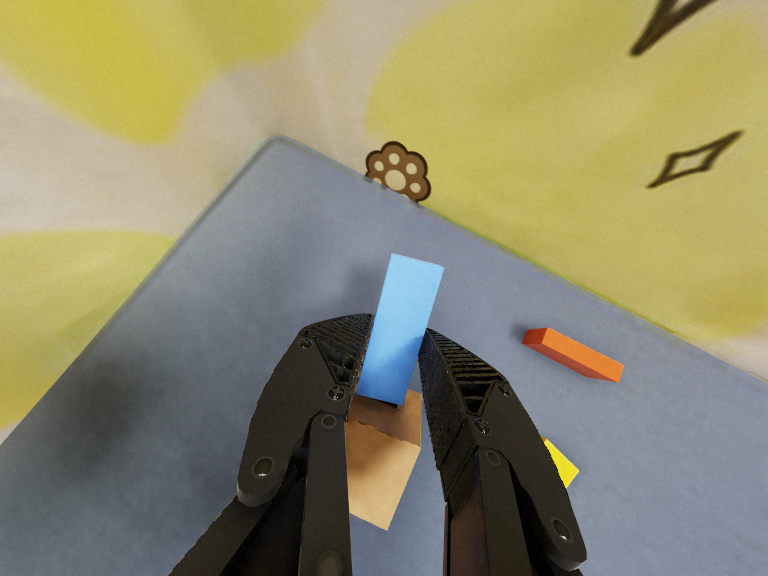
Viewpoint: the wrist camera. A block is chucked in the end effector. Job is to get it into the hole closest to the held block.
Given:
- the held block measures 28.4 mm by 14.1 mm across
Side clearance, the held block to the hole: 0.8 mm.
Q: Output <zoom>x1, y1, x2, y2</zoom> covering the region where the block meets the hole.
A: <zoom>270, 200, 540, 470</zoom>
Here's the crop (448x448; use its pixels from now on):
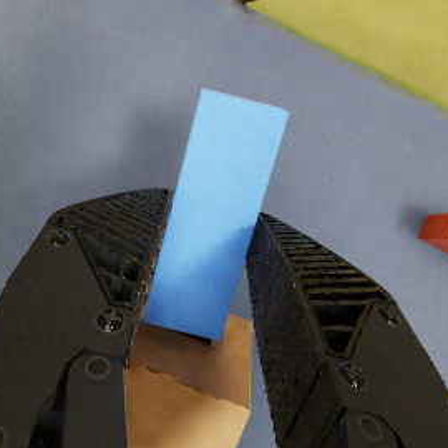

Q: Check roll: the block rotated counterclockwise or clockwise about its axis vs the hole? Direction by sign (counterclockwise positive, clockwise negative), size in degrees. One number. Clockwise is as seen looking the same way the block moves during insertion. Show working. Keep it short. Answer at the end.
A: Across its leading end, its midline runs from (144, 310) to (219, 329)
Matched to the hole, that would run from (145, 307) to (219, 332)
So it's rolled about 8° counterclockwise
Final answer: 8

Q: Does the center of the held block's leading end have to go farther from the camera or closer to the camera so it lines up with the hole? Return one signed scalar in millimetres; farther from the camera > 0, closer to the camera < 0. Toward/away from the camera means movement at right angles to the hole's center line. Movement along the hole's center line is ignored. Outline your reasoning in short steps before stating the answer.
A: Leading end at (182, 320), hole at (180, 319)
Gap along the axis ≈ 5.1 mm
Pushed straight in, it lands at (178, 331)
Its miss has a component of 12.3 px closer to the camera
Scale that way ≈ 1.66 px/mm
Offset = 12.3 / 1.66 = 7.4 mm
Final answer: 7.4

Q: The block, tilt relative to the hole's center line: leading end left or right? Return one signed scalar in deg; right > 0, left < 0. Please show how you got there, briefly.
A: Leading end at (182, 320)
50 mm back along its center line: (217, 193)
If it were straight, that would be at (225, 196)
The difference has a component of 8.6 px left
At about 2.94 px/mm, that's 8.6 / 2.94 = 2.9 mm
Its back end leans asin(2.9 / 50) = 3° that way, so its leading end points right
Final answer: 3

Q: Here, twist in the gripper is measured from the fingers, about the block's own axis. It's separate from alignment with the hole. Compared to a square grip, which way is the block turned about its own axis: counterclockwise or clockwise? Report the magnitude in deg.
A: clockwise, 2°
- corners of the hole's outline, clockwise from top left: (150, 294), (219, 321), (215, 347), (138, 316)
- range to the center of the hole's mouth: 16.4 cm
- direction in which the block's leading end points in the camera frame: [-0.24, 0.95, 0.19]
